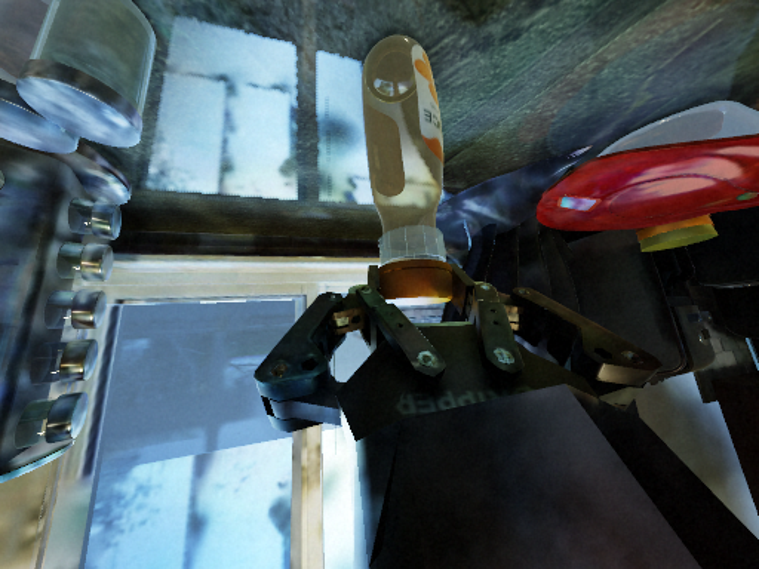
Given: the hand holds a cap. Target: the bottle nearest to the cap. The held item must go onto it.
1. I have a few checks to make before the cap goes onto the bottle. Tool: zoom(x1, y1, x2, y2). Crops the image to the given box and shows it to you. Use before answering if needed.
zoom(360, 200, 510, 350)
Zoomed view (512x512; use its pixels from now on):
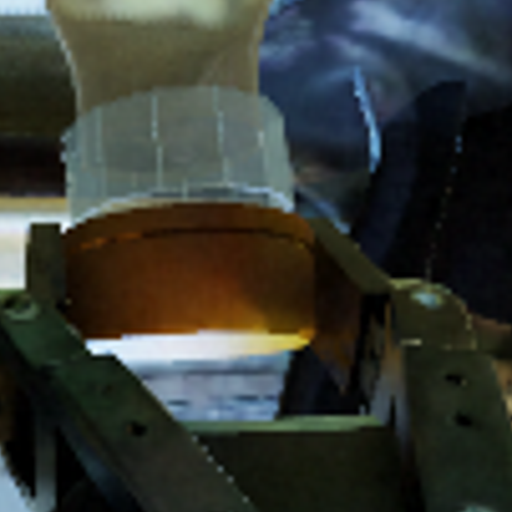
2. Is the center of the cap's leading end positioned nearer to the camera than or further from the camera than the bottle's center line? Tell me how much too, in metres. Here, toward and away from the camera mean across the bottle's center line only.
Hard to tell from this view: somewhere between 0.0050 m nearer and 0.0120 m further. I'd look again from closer, or from another side.
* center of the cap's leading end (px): (179, 239)
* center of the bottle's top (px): (178, 223)
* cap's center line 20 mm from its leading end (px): (184, 331)
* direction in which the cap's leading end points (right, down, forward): [-0.02, -0.98, 0.20]
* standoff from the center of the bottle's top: 0.0036 m
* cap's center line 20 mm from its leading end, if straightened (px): (189, 331)
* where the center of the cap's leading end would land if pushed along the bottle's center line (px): (177, 223)
